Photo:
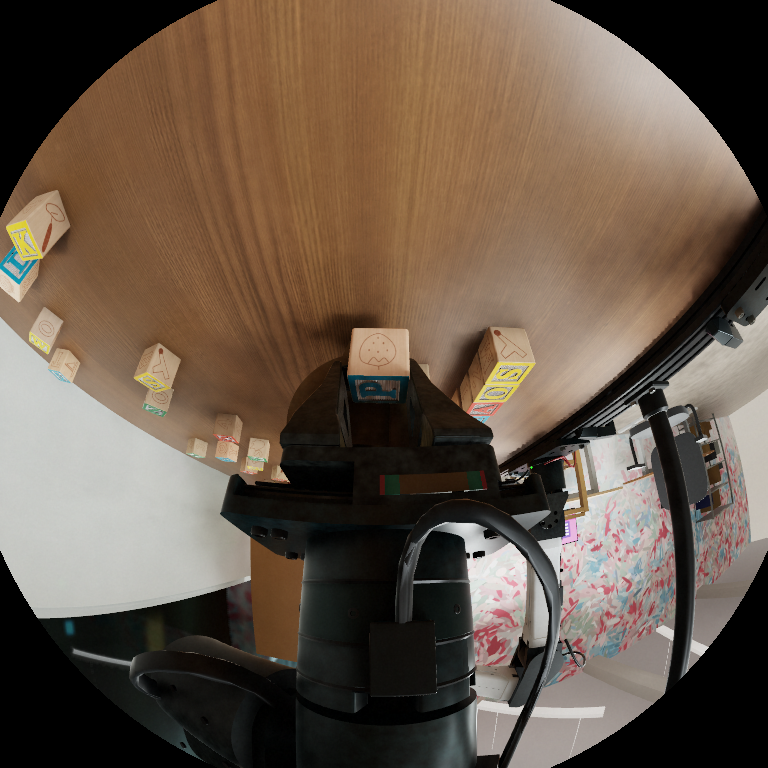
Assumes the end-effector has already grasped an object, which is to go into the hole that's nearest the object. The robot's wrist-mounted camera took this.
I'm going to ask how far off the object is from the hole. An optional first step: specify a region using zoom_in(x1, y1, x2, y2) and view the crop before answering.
zoom_in(280, 340, 470, 530)
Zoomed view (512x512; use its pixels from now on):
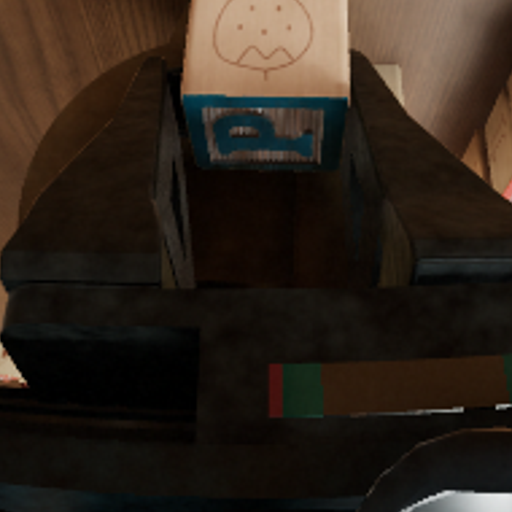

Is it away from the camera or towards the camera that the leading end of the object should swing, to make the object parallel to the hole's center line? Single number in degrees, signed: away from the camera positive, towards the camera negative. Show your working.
If it were straight, the object would be seen about 29° from end-on
It's seen about 31° from end-on
Its back end leans 31 - 29 = 2° away from the camera, so its leading end points towards the camera
So: 2

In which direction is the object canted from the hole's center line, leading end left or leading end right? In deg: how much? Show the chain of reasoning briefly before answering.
Leading end at (270, 109)
20 mm back along its center line: (268, 57)
If it were straight, that would be at (268, 59)
The difference has a component of 0.3 px right
At about 5.11 px/mm, that's 0.3 / 5.11 = 0.1 mm
Its back end leans asin(0.1 / 20) = 0° that way
So: 0°

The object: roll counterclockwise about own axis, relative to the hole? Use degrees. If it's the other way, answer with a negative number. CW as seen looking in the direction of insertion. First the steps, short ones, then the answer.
Across its leading end, its midline runs from (201, 108) to (339, 110)
Matched to the hole, that would run from (201, 108) to (339, 110)
So it's rolled about 0°
So: 0

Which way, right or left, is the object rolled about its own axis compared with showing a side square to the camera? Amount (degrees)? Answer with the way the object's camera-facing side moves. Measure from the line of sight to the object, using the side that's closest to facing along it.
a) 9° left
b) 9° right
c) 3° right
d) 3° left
d

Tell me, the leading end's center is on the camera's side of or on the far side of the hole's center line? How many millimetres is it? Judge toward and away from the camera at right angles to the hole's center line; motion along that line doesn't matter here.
18.0 mm to the far side

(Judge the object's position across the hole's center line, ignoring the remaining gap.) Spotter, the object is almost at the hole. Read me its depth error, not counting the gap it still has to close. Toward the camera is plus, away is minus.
-18.0 mm
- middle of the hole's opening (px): (216, 205)
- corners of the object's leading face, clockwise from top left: (206, 51), (338, 53), (339, 172), (196, 170)
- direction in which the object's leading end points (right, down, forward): [0.01, 0.50, 0.87]
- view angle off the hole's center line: 23°
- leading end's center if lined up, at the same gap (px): (213, 192)
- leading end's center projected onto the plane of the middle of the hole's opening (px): (270, 125)
